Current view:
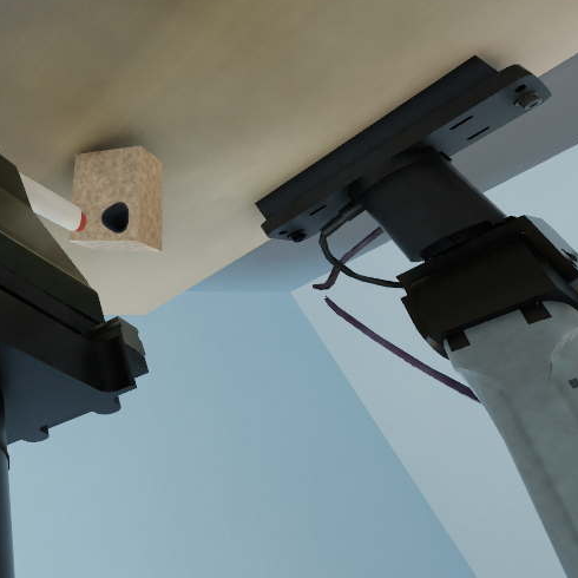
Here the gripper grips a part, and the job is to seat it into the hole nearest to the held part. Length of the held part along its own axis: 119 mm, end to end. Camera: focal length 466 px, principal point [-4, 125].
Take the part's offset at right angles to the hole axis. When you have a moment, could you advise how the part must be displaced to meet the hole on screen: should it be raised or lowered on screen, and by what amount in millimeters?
Raised, 10 mm
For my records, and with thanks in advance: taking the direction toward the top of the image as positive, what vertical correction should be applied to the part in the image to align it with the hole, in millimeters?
+10 mm
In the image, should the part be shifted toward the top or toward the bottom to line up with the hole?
Toward the top
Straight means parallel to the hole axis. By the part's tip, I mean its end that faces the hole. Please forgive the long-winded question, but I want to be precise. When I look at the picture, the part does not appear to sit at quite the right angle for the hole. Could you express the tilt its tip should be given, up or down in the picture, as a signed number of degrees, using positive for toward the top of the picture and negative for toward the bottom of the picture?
+4°
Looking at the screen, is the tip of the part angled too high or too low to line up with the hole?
Too low
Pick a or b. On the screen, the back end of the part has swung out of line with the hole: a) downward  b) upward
b
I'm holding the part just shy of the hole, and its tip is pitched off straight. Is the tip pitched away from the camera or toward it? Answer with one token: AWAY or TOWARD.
TOWARD
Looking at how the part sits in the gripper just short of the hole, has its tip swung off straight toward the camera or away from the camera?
Its tip has swung 4° toward the camera.
